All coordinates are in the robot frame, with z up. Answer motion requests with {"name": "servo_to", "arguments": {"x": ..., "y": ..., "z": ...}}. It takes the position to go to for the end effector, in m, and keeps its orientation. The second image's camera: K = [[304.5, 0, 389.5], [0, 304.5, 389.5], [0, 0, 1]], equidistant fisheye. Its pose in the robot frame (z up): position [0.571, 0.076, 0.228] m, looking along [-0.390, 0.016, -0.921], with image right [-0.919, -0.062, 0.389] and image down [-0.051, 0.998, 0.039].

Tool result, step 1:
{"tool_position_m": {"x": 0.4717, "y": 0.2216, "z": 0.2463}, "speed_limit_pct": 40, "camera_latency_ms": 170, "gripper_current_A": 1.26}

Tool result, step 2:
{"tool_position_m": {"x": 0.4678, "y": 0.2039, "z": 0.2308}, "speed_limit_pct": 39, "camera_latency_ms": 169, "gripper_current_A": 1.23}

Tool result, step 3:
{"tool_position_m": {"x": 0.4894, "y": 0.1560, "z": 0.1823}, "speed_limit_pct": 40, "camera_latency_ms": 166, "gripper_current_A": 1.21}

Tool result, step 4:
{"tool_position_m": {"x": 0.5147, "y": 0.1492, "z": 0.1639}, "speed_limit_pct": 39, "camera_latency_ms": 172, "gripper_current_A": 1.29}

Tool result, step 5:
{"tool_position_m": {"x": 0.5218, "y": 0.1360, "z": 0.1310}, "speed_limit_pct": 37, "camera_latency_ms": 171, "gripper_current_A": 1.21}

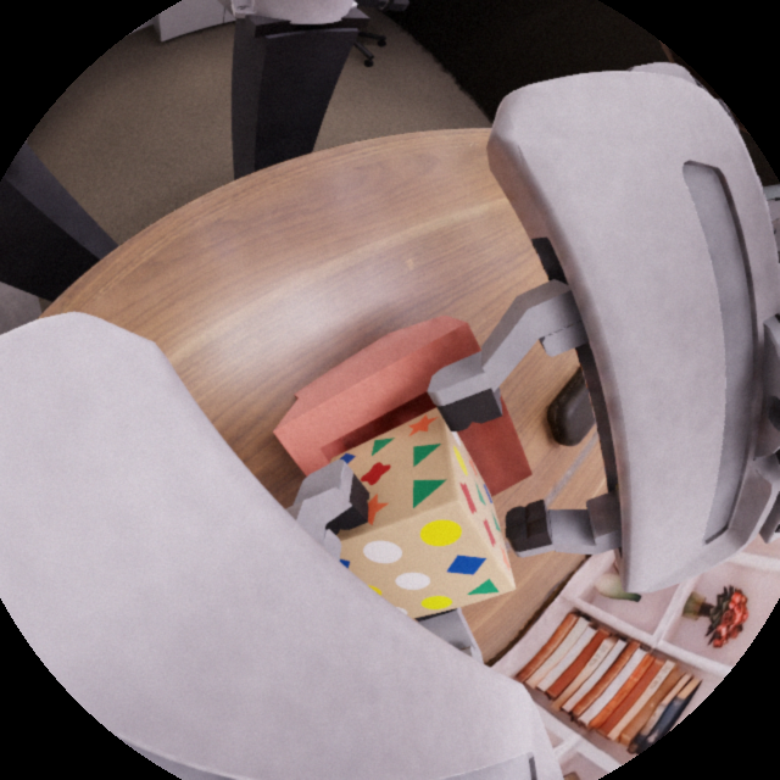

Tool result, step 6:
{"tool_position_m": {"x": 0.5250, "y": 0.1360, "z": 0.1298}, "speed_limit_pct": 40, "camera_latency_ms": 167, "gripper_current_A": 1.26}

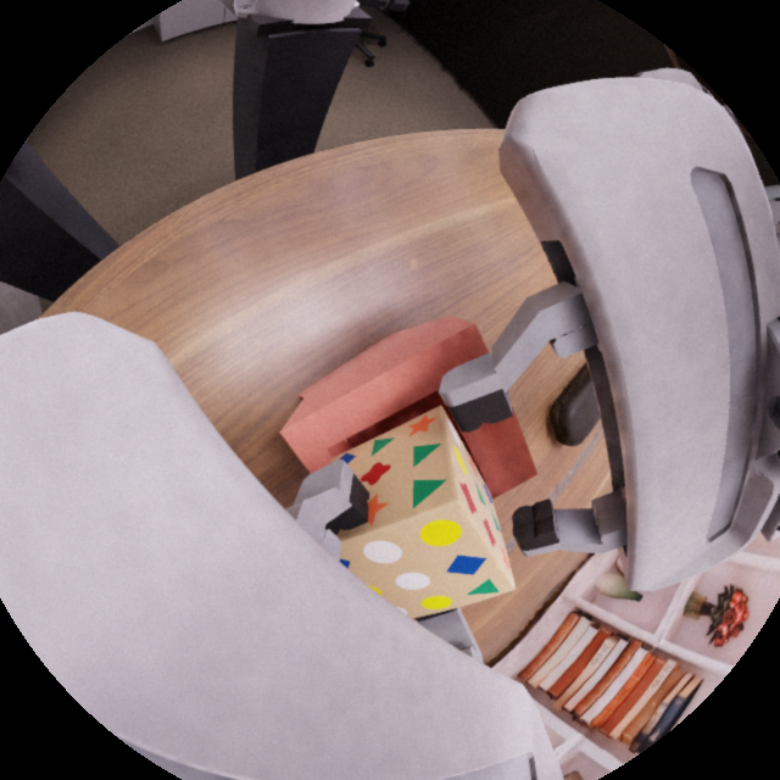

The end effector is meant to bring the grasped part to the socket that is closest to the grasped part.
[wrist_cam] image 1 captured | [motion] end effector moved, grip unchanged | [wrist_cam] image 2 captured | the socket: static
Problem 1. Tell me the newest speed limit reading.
40%
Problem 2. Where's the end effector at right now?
{"x": 0.5250, "y": 0.1360, "z": 0.1298}
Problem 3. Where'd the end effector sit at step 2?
{"x": 0.4678, "y": 0.2039, "z": 0.2308}
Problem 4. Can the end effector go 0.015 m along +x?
{"name": "servo_to", "arguments": {"x": 0.5400, "y": 0.1360, "z": 0.1298}}
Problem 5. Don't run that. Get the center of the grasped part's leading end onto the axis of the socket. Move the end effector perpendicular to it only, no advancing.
{"name": "servo_to", "arguments": {"x": 0.5264, "y": 0.1339, "z": 0.1300}}
